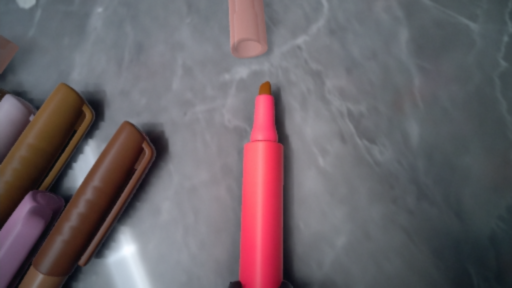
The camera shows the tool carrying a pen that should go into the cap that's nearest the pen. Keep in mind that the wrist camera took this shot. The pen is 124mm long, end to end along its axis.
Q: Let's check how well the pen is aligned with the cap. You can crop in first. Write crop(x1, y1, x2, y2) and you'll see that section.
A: crop(210, 10, 340, 140)
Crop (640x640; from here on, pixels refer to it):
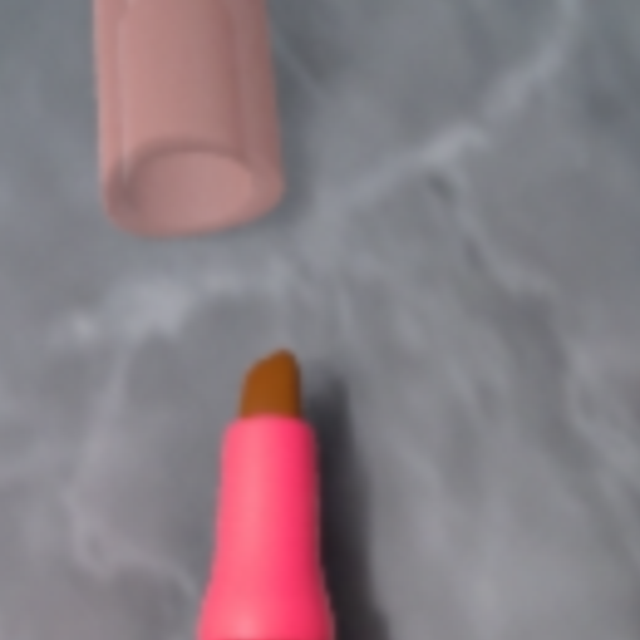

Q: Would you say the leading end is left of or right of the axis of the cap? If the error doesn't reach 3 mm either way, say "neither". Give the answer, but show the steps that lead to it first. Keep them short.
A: Leading end at [277, 349], cap at [188, 191]
Gap along the axis ≈ 14.9 mm
Pushed straight in, it lands at [263, 186]
Its miss has a component of 75.7 px right
Scale that way ≈ 11.8 px/mm
Offset = 75.7 / 11.8 = 6.4 mm
So: Right

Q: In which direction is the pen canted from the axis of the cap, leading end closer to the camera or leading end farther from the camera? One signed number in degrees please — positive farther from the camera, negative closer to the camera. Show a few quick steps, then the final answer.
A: If it were straight, the pen would be seen about 65° from end-on
It's seen about 65° from end-on
Its back end leans 65 - 65 = 0°
So: 0

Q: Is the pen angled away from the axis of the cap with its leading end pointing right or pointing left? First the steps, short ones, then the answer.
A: Leading end at [277, 349]
20 mm back along its center line: [272, 584]
If it were straight, that would be at [296, 582]
The difference has a component of 24.3 px left
At about 12.61 px/mm, that's 24.3 / 12.61 = 1.9 mm
Its back end leans asin(1.9 / 20) = 5° that way, so its leading end points right
So: Right
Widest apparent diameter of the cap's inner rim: 125 px
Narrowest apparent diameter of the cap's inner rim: 70 px
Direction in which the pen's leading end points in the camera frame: [0.03, -0.98, 0.19]
